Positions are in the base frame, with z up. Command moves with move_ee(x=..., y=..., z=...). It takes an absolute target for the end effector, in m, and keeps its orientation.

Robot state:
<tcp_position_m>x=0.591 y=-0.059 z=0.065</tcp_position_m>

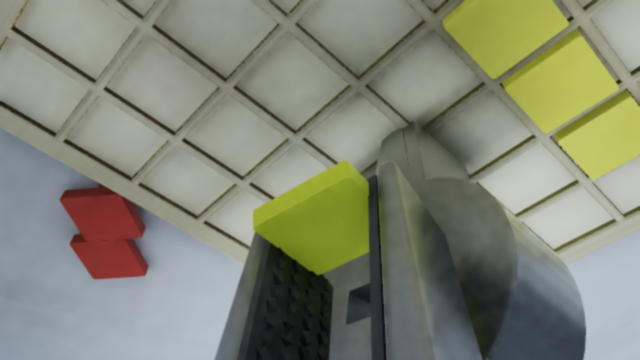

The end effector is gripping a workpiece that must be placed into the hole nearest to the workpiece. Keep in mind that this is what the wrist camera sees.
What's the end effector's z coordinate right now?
0.065
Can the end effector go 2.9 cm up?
move_ee(x=0.591, y=-0.059, z=0.094)
